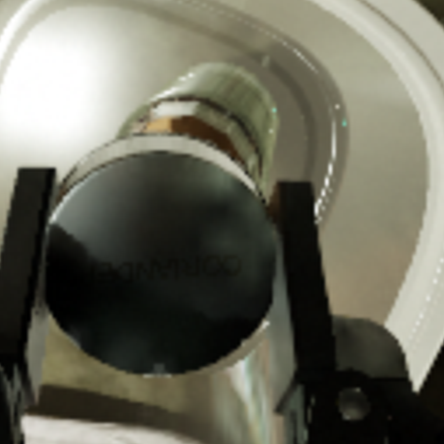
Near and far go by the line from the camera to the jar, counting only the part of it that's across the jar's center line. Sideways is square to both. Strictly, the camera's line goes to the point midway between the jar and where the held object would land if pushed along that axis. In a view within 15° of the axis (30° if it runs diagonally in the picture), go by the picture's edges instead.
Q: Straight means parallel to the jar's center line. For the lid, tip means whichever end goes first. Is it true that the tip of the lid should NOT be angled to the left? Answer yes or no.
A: yes

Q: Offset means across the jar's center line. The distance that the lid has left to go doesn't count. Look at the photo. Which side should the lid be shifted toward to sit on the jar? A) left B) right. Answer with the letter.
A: A
